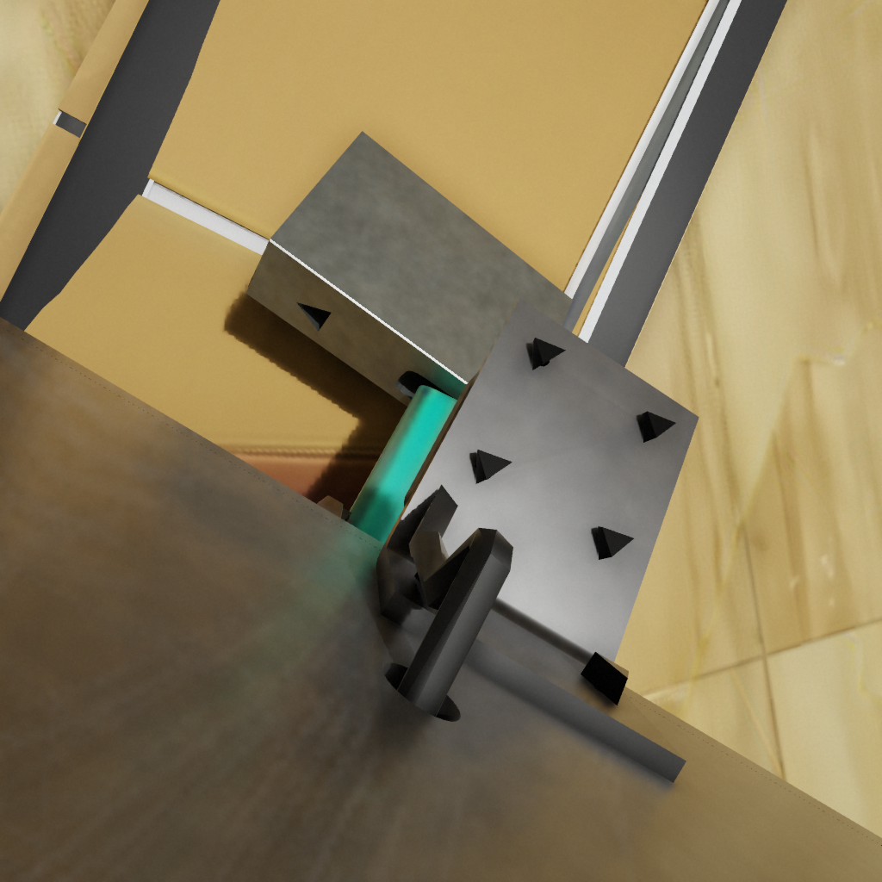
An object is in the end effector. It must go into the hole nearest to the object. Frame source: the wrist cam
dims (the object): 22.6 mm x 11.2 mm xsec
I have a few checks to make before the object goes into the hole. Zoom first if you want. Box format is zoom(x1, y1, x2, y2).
zoom(300, 300, 610, 610)
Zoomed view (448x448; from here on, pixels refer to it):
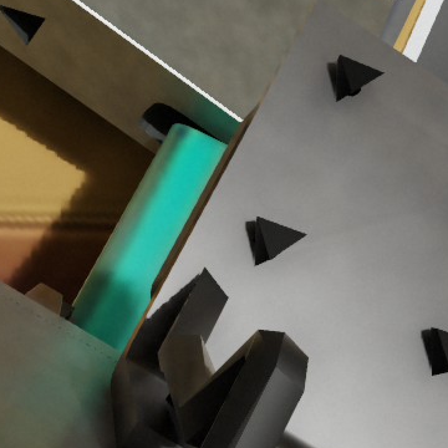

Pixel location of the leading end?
[222, 154]

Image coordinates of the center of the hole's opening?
[194, 145]

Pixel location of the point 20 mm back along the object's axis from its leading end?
[183, 232]

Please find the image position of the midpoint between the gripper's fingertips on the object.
[97, 415]

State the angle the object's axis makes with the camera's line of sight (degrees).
53.0

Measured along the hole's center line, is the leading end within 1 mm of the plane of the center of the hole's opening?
Yes

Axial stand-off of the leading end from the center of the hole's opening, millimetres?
0 mm

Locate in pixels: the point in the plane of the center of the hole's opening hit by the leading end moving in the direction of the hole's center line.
[222, 153]

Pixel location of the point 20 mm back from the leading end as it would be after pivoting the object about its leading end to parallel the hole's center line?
[183, 233]

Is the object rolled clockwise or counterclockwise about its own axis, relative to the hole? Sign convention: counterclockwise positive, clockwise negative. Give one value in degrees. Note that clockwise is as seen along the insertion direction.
14.2

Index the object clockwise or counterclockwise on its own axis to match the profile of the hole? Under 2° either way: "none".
Clockwise

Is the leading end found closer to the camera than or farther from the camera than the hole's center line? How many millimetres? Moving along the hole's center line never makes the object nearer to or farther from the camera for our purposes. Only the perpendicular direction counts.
2 mm closer

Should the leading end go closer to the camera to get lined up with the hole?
No
